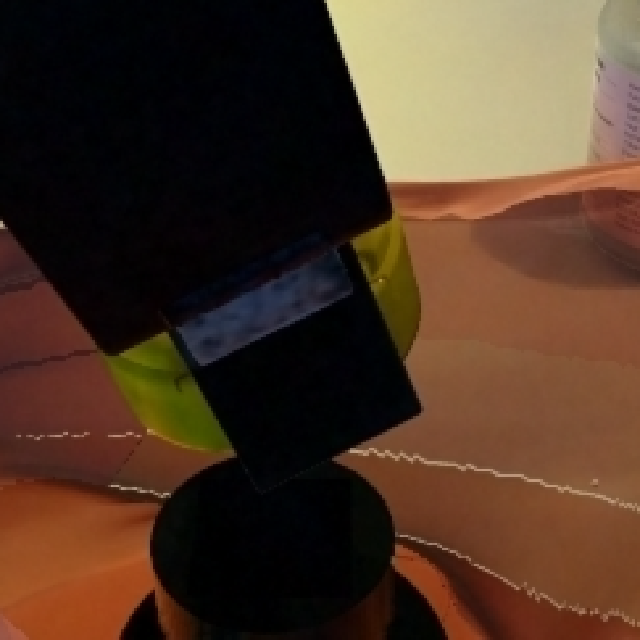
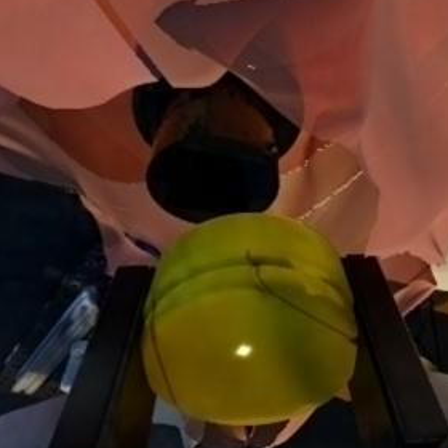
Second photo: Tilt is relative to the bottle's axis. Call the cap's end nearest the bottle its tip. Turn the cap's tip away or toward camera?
toward

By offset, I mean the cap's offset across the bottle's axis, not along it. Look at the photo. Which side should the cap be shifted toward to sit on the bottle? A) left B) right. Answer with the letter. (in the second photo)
A

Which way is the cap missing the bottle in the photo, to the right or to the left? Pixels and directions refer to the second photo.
It's missing it to the right.

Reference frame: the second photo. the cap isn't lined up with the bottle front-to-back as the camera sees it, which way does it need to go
forward, toward the camera

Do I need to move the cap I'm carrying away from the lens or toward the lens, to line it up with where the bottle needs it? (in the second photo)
I need to move it toward the lens.
